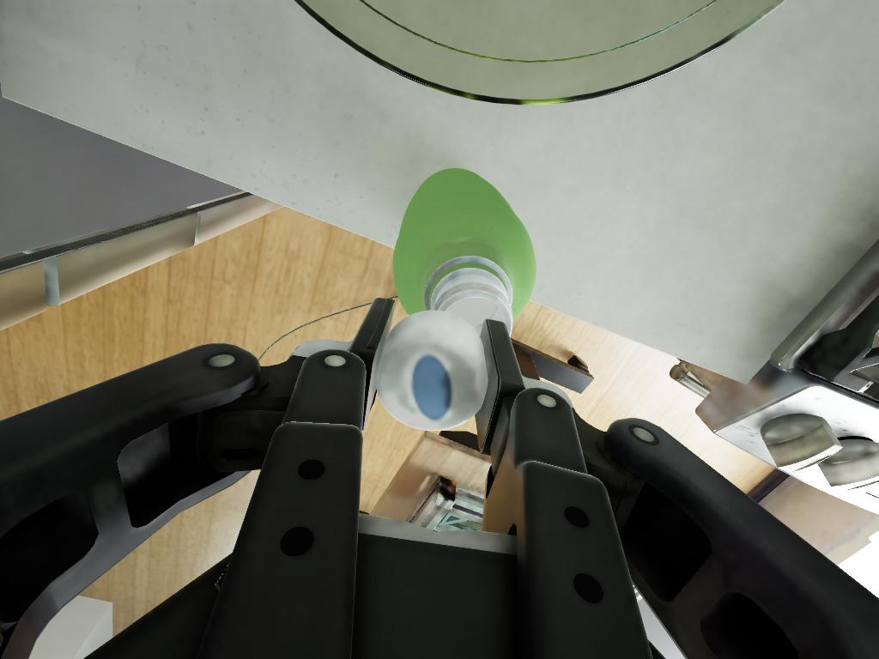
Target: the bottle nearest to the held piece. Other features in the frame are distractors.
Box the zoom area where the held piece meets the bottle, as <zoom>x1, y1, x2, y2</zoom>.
<zoom>310, 180, 570, 440</zoom>
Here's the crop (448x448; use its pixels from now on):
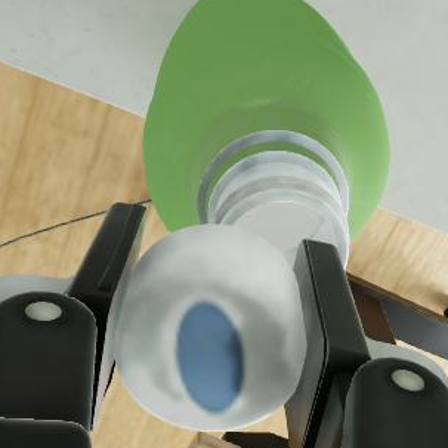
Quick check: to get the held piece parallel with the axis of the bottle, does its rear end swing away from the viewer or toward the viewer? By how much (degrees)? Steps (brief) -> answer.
Leading end at [213, 302]
10 mm back along its center line: [211, 334]
If it were straight, that would be at [211, 335]
The difference has a component of 0.8 px toward the viewer
At about 5.23 px/mm, that's 0.8 / 5.23 = 0.2 mm
Its rear end leans asin(0.2 / 10) = 1° that way, so its leading end points away from the viewer
So: 1 degree away
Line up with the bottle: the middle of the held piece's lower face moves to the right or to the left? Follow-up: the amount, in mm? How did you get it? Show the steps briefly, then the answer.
Leading end at [213, 302], bottle at [281, 256]
Gap along the axis ≈ 13.2 mm
Pushed straight on, it lands at [215, 267]
Its miss has a component of 66.8 px to the left
Scale that way ≈ 5.25 px/mm
Offset = 66.8 / 5.25 = 12.7 mm
So: 12.7 mm right
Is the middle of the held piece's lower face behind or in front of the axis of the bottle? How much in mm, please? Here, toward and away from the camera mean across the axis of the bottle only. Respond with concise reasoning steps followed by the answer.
Leading end at [213, 302], bottle at [281, 256]
Gap along the axis ≈ 13.2 mm
Pushed straight on, it lands at [215, 267]
Its miss has a component of 7.7 px away from the viewer
Scale that way ≈ 4.64 px/mm
Offset = 7.7 / 4.64 = 1.7 mm
So: 1.7 mm behind
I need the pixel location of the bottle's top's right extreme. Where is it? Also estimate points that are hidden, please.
[350, 252]
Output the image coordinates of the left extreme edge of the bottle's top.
[213, 259]
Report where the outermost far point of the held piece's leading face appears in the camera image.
[218, 373]
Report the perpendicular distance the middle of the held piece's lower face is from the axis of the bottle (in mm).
12.8
